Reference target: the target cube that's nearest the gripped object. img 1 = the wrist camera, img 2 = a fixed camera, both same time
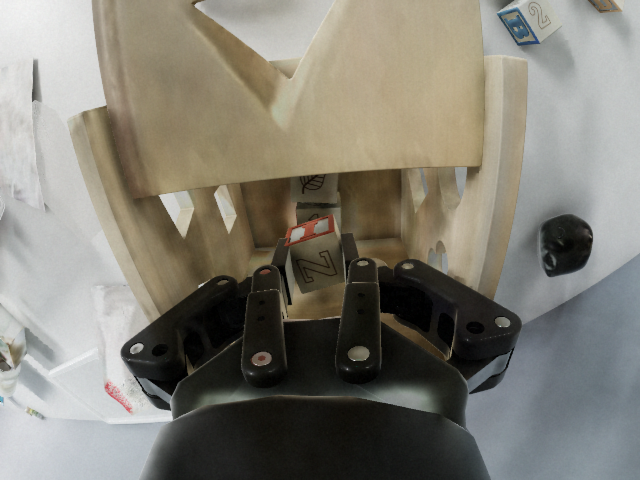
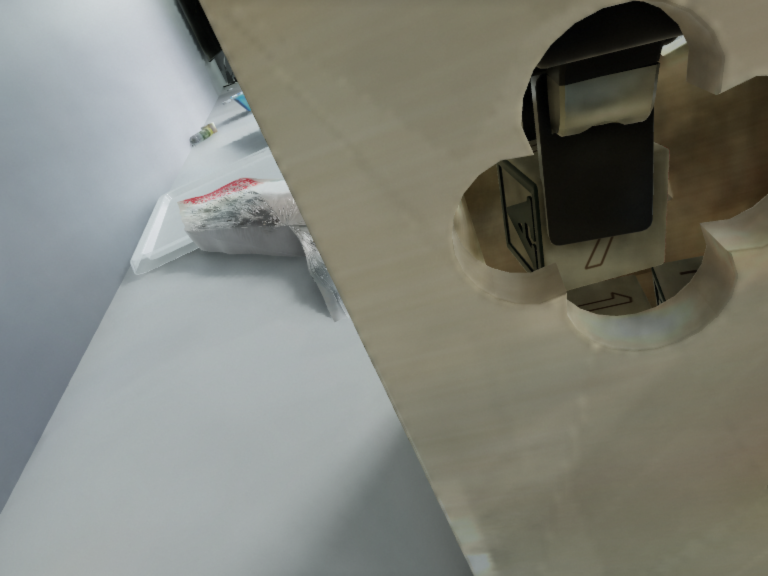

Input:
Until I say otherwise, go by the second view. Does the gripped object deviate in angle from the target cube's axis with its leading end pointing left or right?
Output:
Left
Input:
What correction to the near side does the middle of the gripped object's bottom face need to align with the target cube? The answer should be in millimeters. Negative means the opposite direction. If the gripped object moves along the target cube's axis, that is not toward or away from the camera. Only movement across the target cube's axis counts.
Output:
0.2
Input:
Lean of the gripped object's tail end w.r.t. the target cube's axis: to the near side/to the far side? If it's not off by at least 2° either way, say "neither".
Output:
neither
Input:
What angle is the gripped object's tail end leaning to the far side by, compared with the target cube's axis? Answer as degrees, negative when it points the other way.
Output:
-1
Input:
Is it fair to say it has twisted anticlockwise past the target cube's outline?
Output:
Yes
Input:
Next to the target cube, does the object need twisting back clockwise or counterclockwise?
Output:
clockwise
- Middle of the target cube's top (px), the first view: (319, 228)
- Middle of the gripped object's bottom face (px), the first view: (318, 242)
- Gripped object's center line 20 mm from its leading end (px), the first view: (317, 256)
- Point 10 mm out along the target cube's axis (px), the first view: (319, 235)
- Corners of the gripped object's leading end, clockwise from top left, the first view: (287, 228), (333, 213), (348, 257), (304, 270)
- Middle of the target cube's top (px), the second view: (592, 311)
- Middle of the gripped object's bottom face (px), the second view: (579, 255)
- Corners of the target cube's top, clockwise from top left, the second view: (534, 294), (635, 271), (666, 331), (544, 354)
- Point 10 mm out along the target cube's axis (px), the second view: (586, 282)
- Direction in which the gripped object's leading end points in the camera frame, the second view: [0.23, 0.83, 0.51]
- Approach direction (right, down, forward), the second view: [0.36, 0.82, 0.44]
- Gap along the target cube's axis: 18.6 mm
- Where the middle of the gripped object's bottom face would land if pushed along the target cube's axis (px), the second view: (591, 311)
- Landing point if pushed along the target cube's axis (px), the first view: (319, 228)
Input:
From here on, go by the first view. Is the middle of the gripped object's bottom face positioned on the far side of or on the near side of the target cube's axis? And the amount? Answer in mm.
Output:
0.3 mm to the far side
